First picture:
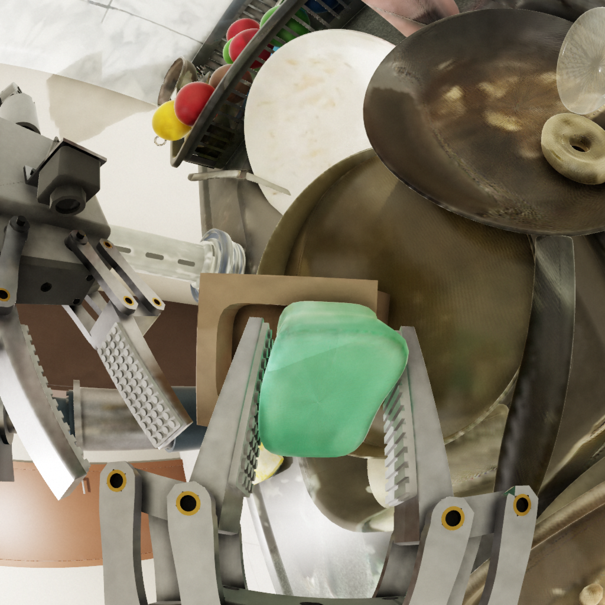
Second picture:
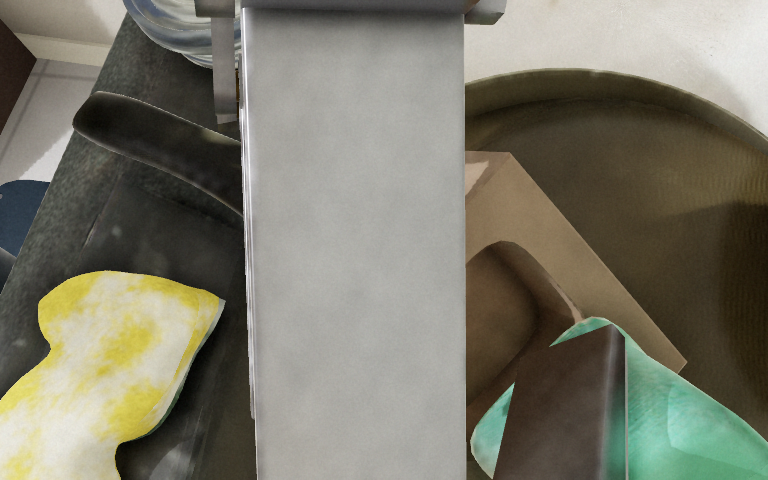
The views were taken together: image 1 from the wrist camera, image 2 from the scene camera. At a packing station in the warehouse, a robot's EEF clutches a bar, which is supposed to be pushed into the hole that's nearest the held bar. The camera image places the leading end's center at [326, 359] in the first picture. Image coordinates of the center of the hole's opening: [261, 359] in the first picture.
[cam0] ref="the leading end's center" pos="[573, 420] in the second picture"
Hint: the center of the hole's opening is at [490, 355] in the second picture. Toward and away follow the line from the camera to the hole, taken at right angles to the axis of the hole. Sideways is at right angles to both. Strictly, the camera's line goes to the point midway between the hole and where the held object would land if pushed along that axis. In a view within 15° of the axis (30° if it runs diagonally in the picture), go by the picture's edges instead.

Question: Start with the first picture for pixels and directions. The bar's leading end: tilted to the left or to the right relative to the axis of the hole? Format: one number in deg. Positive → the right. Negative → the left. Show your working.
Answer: Leading end at [326, 359]
30 mm back along its center line: [326, 385]
If it were straight, that would be at [325, 375]
The difference has a component of 1.2 px to the right
At about 3.24 px/mm, that's 1.2 / 3.24 = 0.4 mm
Its tail end leans asin(0.4 / 30) = 1° that way, so its leading end points to the left
Answer: -1
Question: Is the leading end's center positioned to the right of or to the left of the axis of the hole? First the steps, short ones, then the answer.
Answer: Leading end at [326, 359], hole at [261, 359]
Gap along the axis ≈ 3.7 mm
Pushed straight in, it lands at [326, 358]
Its miss has a component of 65.1 px to the right
Scale that way ≈ 2.37 px/mm
Offset = 65.1 / 2.37 = 27.5 mm
Answer: right
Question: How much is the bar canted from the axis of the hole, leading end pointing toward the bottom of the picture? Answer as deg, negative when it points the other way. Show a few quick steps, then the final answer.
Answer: Leading end at [326, 359]
30 mm back along its center line: [326, 385]
If it were straight, that would be at [325, 375]
The difference has a component of 10.7 px toward the bottom of the picture
At about 3.13 px/mm, that's 10.7 / 3.13 = 3.4 mm
Its tail end leans asin(3.4 / 30) = 7° that way, so its leading end points toward the top of the picture
Answer: -7
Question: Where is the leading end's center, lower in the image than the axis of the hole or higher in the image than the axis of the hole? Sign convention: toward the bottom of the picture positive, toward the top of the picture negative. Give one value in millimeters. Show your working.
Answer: Leading end at [326, 359], hole at [261, 359]
Gap along the axis ≈ 3.7 mm
Pushed straight in, it lands at [326, 358]
Its miss has a component of 2.8 px toward the top of the picture
Scale that way ≈ 2.34 px/mm
Offset = 2.8 / 2.34 = 1.2 mm
Answer: -1.2
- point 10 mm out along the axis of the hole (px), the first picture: [255, 363]
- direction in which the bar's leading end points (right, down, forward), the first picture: [0.07, -0.09, 0.99]
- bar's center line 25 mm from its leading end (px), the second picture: [635, 475]
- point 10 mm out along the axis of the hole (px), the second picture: [511, 368]
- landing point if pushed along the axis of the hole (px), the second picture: [564, 415]
